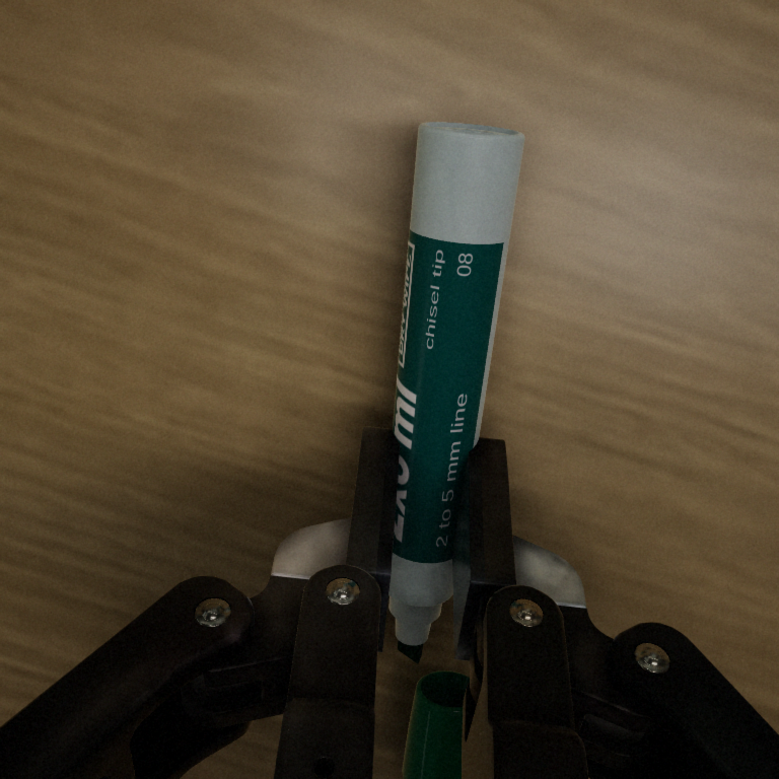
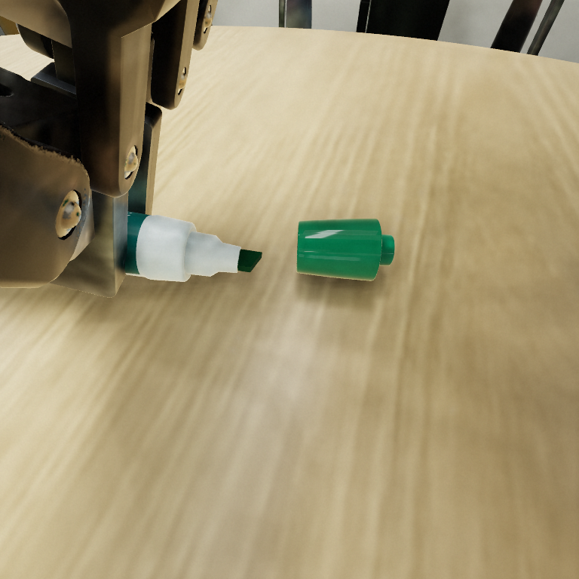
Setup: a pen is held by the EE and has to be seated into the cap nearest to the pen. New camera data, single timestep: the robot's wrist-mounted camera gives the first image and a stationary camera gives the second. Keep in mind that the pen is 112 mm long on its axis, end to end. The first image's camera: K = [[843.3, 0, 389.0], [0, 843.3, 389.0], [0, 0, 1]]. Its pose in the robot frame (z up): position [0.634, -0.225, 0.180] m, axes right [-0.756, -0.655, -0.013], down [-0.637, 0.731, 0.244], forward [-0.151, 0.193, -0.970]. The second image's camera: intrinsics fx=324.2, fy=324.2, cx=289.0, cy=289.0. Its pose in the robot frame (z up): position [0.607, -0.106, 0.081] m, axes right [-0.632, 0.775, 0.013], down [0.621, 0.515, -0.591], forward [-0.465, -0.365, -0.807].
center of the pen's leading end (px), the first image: x=413, y=657
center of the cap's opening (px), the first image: x=450, y=689
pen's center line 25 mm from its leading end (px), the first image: x=425, y=562
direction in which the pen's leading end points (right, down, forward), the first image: [-0.09, 0.92, 0.38]
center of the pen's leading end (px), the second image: x=261, y=259
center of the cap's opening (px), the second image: x=297, y=247
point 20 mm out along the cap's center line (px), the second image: x=231, y=244
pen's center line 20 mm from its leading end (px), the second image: x=187, y=249
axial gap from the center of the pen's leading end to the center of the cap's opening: 9.9 mm
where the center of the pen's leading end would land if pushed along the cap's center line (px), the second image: x=296, y=261
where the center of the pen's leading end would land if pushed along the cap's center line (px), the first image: x=410, y=697
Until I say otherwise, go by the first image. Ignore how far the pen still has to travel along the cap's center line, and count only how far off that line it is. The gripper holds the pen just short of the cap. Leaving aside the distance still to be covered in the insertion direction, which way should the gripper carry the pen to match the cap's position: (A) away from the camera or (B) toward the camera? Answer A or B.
A
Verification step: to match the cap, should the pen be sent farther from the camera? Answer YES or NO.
YES
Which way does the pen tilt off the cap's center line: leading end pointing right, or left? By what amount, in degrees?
1.8° left
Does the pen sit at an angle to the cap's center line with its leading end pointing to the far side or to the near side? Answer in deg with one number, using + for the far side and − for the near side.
8.2
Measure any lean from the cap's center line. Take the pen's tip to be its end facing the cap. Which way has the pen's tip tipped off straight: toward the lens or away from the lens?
Away from the lens, by 8.2°.
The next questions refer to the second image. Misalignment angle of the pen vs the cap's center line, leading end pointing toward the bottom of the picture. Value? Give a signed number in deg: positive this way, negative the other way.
6.4
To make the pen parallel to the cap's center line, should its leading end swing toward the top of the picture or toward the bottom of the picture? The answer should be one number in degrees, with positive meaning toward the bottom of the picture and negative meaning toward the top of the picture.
-6.4
